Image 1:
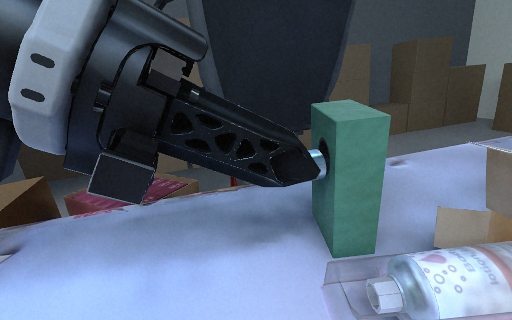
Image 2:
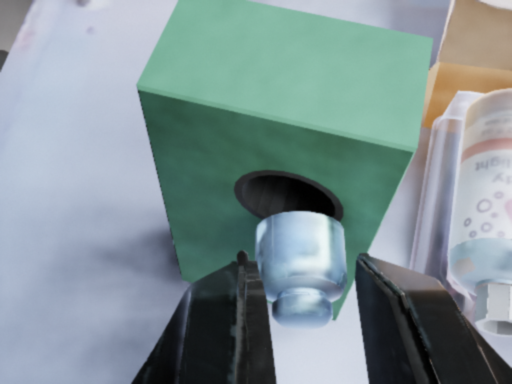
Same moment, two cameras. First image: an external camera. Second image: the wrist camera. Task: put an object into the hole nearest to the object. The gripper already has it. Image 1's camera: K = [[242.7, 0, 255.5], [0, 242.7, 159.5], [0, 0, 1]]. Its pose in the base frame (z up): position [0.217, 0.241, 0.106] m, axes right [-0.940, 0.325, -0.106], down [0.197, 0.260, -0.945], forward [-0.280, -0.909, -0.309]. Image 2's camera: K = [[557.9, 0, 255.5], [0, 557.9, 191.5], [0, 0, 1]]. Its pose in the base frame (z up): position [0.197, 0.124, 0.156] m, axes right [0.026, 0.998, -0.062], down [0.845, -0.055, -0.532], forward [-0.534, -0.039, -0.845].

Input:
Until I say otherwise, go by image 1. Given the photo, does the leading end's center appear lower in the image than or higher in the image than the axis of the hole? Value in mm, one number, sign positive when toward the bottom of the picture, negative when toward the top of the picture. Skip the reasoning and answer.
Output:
3.9
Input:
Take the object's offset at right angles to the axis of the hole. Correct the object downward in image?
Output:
No
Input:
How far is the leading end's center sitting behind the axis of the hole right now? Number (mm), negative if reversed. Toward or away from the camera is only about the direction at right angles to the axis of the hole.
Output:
-2.1
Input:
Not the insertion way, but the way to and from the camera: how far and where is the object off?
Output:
2.1 mm too close to the camera
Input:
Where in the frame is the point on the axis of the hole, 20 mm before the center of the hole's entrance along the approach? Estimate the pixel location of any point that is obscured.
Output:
(289, 160)
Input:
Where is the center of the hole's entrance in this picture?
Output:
(323, 156)
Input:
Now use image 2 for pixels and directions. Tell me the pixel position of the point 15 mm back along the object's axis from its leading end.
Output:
(302, 304)
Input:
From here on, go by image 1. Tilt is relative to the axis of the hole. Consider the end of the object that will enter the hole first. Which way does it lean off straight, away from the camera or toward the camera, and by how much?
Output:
Away from the camera, 14°
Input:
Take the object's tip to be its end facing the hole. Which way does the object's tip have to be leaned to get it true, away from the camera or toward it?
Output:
Toward
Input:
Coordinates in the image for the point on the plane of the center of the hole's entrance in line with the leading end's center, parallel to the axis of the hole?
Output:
(325, 162)
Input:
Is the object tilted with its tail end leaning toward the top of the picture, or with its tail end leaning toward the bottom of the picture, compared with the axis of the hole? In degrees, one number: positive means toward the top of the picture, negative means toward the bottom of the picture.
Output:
-5
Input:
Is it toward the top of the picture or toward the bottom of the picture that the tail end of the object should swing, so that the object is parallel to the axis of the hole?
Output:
up
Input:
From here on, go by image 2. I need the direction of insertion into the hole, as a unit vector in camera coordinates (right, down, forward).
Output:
[0.26, -0.83, 0.50]
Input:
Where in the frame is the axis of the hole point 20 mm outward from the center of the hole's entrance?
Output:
(262, 295)
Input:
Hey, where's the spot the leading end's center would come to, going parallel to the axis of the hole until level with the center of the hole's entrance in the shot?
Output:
(304, 213)
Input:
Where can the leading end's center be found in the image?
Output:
(299, 231)
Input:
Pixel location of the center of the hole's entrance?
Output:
(287, 202)
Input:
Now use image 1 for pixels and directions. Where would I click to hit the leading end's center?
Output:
(318, 163)
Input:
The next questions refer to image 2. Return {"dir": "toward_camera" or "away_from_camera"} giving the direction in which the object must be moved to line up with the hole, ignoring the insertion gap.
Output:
{"dir": "toward_camera"}
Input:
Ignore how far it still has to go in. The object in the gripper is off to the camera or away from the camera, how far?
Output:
Away from the camera, 2.5 mm.
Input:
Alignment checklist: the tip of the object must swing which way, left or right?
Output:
right
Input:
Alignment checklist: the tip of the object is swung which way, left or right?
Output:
left
